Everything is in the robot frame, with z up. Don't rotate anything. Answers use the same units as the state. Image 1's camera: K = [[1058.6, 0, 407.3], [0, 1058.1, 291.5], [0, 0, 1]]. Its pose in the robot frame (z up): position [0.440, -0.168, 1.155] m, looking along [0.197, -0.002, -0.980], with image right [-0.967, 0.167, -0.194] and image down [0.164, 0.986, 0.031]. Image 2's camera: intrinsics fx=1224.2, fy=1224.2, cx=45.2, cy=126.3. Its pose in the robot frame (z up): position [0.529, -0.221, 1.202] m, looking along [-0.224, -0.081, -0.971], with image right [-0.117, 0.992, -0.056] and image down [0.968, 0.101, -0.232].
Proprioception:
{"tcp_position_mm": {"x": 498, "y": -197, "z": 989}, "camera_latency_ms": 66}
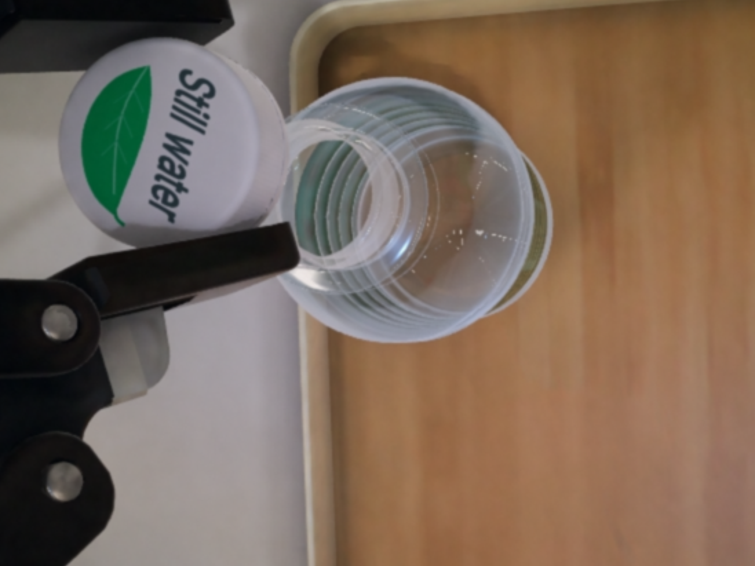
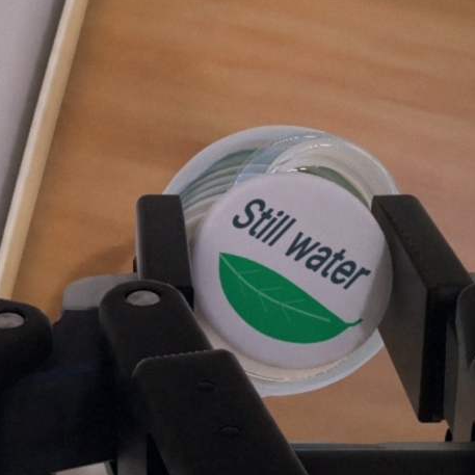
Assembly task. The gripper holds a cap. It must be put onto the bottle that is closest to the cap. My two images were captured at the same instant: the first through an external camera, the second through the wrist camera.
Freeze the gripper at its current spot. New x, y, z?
{"x": 498, "y": -197, "z": 989}
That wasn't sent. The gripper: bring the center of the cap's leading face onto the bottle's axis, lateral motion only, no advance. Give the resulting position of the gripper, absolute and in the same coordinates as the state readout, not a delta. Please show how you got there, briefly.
Now at {"x": 498, "y": -197, "z": 989}
Move by {"x": -16, "y": 9, "z": 0}
x: 498 - 16 = 482
y: -197 + 9 = -188
z: 989 + 0 = 989
=> {"x": 482, "y": -188, "z": 989}
